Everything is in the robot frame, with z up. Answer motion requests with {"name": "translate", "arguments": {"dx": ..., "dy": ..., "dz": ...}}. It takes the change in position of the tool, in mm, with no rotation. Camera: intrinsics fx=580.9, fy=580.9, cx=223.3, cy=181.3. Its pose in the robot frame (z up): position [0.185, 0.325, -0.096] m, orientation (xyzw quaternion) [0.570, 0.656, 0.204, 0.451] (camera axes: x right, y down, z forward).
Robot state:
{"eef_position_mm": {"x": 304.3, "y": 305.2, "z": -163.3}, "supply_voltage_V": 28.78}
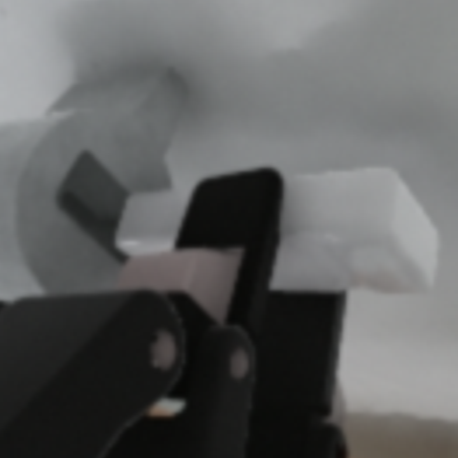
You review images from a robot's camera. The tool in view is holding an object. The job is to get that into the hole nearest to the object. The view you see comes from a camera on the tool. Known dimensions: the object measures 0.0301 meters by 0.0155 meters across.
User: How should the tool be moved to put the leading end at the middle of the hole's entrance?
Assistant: {"name": "translate", "arguments": {"dx": -12.5, "dy": -10.3, "dz": 1.2}}

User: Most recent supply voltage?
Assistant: 28.78 V

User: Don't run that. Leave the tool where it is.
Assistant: {"name": "translate", "arguments": {"dx": 0.0, "dy": 0.0, "dz": 0.0}}
